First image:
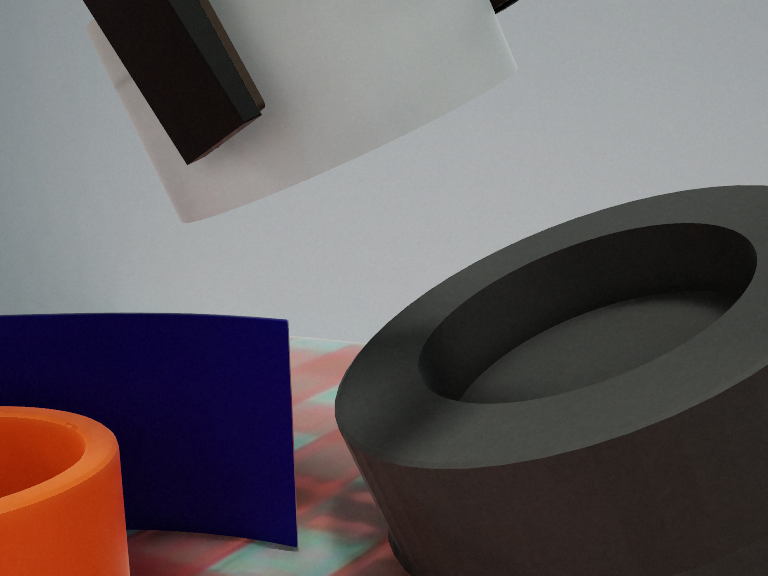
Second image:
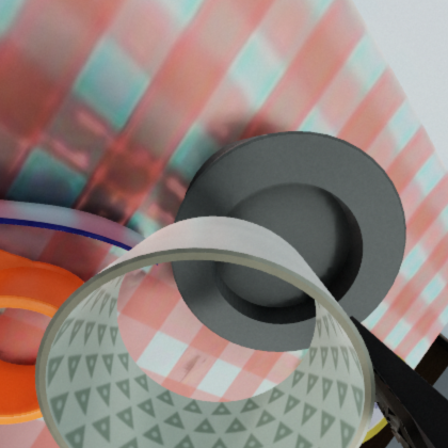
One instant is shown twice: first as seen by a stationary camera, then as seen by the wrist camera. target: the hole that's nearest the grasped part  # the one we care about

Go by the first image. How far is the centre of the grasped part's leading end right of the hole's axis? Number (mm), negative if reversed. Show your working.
Leading end at [347, 143], hole at [579, 305]
Gap along the axis ≈ 59.4 mm
Pushed straight in, it lands at [448, 370]
Its miss has a component of 145.8 px left
Scale that way ≈ 4.23 px/mm
Offset = 145.8 / 4.23 = 34.5 mm
Answer: -34.5
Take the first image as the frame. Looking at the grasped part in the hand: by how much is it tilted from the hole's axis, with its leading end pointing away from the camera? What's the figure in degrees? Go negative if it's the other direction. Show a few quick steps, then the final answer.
If it were straight, the grasped part would be seen about 80° from end-on
It's seen about 86° from end-on
Its back end leans 86 - 80 = 6° away from the camera, so its leading end points toward the camera
Answer: -6
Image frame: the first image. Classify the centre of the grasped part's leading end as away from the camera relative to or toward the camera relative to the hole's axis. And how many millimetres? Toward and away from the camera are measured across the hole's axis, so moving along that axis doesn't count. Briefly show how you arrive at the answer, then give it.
The first image: leading end at [347, 143], hole at [579, 305]
The second image: leading end at [215, 323], hole at [285, 261]
Let g be the gap along the axis, d the offset away from the first image's camera, and s the offset to the right in the first image
s ≈ -34.5 mm
In the first image it looks 51.4 mm out along the axis: 0.92 g + 0.38 d + 0.03 s = 51.4
In the second image it looks 12.3 mm out along the axis: 0.41 g - 0.77 d + 0.49 s = 12.3
Solving: g = 59.6 mm, d = -6.2 mm
Answer: toward, 6.2 mm
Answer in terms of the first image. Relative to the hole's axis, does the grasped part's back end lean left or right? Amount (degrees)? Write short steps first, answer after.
Leading end at [347, 143]
30 mm back along its center line: [289, 15]
If it were straight, that would be at [290, 14]
The difference has a component of 2.2 px left
At about 4.68 px/mm, that's 2.2 / 4.68 = 0.5 mm
Its back end leans asin(0.5 / 30) = 1° that way, so its leading end points right
Answer: left, 1°
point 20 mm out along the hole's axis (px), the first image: [550, 231]
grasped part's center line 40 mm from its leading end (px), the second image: [205, 399]
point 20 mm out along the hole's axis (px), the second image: [291, 277]
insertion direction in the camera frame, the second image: [0.03, -0.45, 0.89]
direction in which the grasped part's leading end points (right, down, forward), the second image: [0.03, -0.36, 0.93]
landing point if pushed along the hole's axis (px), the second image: [222, 263]
